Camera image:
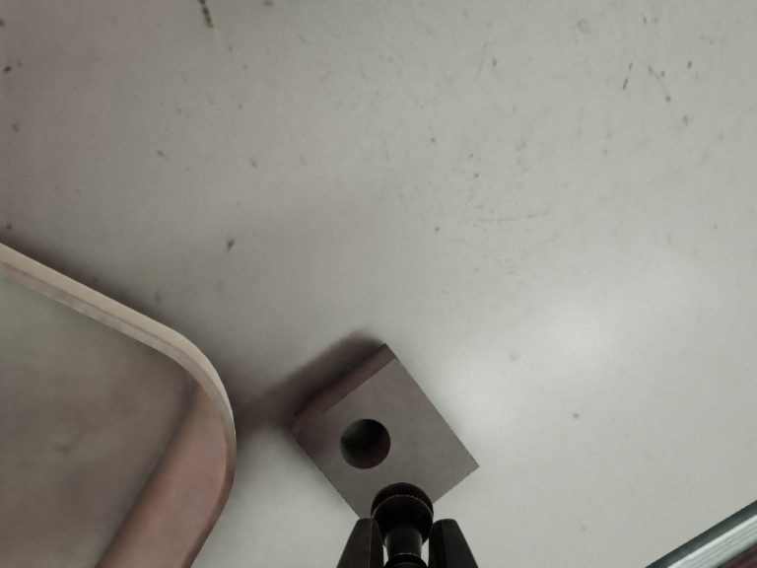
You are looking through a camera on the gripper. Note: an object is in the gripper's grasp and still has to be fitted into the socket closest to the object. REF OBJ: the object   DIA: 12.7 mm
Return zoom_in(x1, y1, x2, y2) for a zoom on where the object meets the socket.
zoom_in(260, 328, 500, 568)
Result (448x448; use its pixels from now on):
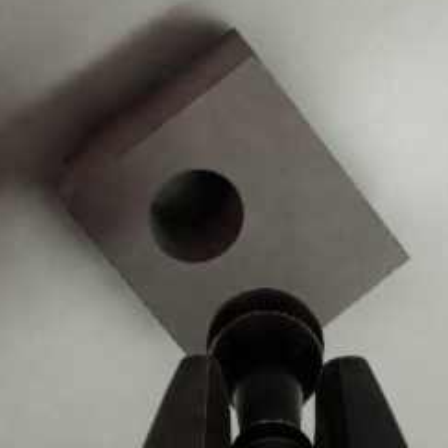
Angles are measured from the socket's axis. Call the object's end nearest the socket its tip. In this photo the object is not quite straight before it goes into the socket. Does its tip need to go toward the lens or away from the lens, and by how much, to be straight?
Away from the lens, 8°
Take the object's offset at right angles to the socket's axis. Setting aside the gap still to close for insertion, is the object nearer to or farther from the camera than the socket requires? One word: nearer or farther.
farther
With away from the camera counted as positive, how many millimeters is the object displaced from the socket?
3 mm
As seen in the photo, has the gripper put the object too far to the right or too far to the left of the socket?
It has put it too far to the right.
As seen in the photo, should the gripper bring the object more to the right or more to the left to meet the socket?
It should bring it more to the left.
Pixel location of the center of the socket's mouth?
(196, 216)
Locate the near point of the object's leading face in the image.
(246, 286)
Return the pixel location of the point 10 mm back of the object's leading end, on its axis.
(268, 403)
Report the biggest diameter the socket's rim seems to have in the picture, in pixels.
97
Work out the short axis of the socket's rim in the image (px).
91
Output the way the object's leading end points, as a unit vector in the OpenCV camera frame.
[0.00, -0.26, 0.97]
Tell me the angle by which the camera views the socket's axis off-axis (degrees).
22
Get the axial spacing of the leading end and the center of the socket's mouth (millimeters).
30
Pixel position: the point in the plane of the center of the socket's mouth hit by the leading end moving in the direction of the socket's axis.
(224, 227)
